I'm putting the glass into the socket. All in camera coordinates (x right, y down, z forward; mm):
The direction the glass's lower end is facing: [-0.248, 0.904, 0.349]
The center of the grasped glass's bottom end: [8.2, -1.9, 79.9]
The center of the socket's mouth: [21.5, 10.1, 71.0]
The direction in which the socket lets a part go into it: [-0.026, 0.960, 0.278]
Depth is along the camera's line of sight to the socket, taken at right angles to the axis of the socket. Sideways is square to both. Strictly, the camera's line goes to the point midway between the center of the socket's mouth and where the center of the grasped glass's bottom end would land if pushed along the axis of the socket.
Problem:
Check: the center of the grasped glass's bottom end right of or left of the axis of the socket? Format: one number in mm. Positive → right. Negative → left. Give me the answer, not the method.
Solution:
-15.8

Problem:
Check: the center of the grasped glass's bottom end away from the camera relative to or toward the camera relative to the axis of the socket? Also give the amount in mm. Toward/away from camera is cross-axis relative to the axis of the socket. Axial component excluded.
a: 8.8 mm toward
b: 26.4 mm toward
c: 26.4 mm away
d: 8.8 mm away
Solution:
d

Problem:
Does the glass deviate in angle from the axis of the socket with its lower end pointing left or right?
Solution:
Left

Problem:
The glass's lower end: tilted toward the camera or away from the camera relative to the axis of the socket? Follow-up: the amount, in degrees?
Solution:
Away, 2°
